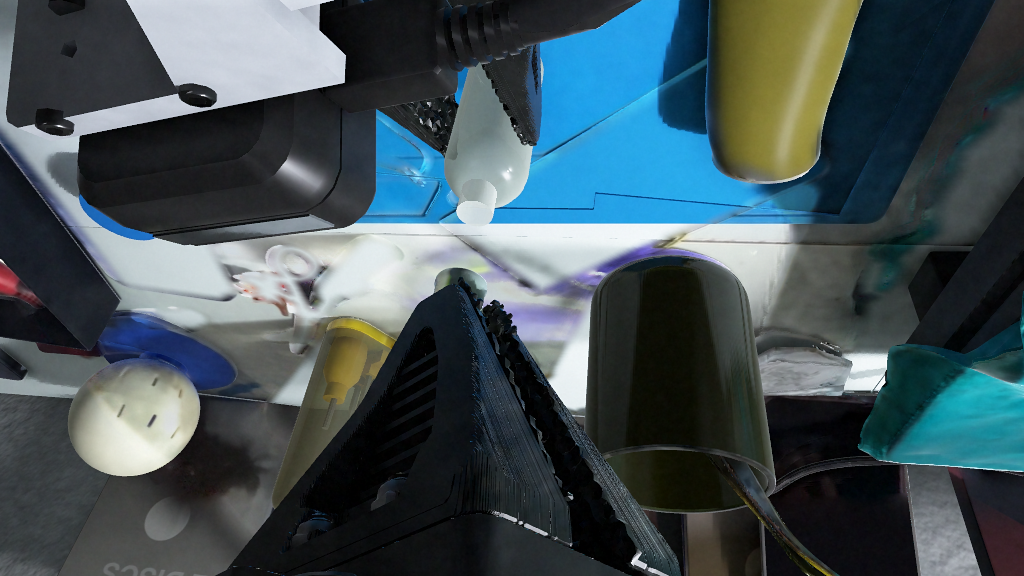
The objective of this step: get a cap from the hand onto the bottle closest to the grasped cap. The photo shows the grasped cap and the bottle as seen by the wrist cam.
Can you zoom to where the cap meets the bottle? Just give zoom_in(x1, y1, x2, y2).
zoom_in(390, 200, 540, 350)
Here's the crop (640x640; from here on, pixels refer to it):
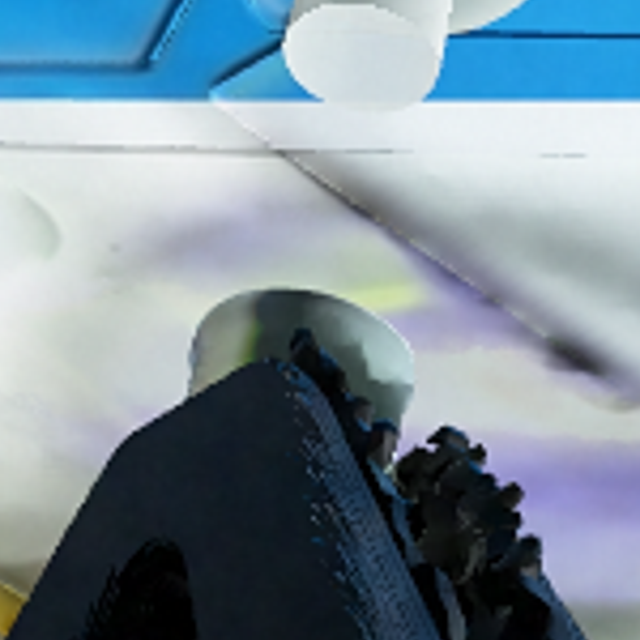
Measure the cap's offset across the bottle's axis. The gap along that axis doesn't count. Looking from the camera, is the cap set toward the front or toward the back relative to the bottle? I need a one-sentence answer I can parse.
It is set toward the back.
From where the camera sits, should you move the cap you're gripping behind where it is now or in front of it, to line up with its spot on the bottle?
In front
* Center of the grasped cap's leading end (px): (304, 357)
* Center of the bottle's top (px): (360, 59)
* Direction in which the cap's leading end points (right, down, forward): [0.12, -0.80, 0.59]
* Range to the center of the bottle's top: 17.8 cm
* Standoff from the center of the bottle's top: 21.9 mm
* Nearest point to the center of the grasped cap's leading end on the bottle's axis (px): (307, 308)
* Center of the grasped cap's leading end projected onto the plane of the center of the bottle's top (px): (356, 111)
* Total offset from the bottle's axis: 5.4 mm
